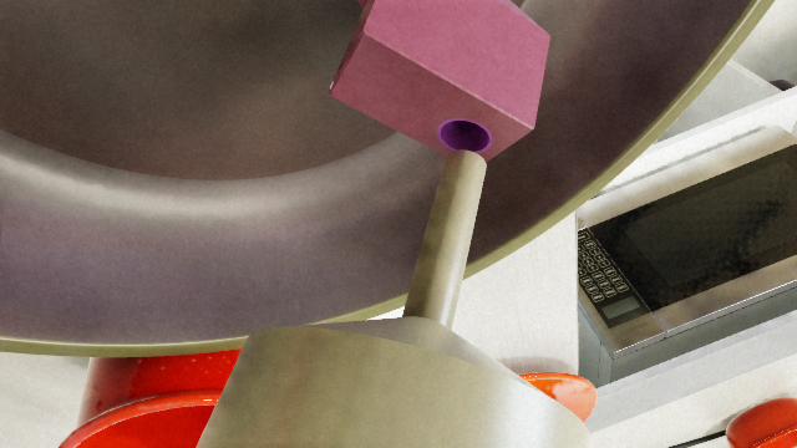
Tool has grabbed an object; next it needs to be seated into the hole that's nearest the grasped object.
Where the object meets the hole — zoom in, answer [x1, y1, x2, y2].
[310, 80, 570, 340]
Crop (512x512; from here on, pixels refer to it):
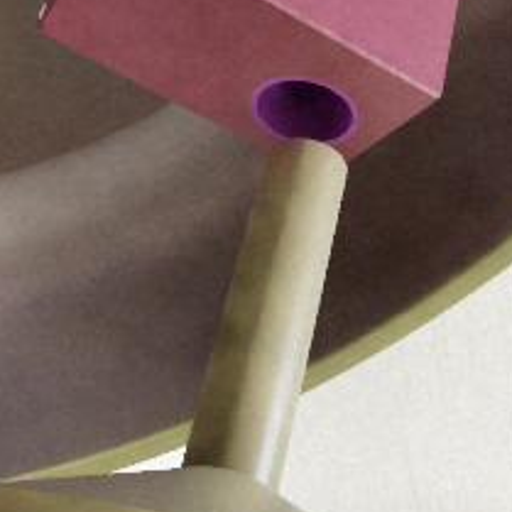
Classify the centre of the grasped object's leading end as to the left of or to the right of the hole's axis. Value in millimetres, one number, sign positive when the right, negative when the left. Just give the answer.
1.8
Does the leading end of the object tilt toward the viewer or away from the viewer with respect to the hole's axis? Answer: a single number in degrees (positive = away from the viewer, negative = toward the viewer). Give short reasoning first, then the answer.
If it were straight, the object would be seen about 56° from end-on
It's seen about 49° from end-on
Its rear end leans 56 - 49 = 7° toward the viewer, so its leading end points away from the viewer
Final answer: 7
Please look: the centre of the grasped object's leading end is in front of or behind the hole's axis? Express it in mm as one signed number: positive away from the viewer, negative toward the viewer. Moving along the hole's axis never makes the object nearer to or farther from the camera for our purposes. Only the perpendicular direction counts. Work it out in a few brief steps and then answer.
Leading end at (305, 166), hole at (303, 112)
Gap along the axis ≈ 4.9 mm
Pushed straight in, it lands at (313, 134)
Its miss has a component of 19.0 px away from the viewer
Scale that way ≈ 4.91 px/mm
Offset = 19.0 / 4.91 = 3.9 mm
Final answer: 3.9
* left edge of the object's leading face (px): (266, 157)
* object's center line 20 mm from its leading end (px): (273, 301)
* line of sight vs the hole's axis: 53 deg
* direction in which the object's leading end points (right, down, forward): [0.26, -0.81, 0.52]
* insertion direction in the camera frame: [0.26, -0.87, 0.42]
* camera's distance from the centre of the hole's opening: 11.7 cm
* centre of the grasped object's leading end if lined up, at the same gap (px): (295, 145)
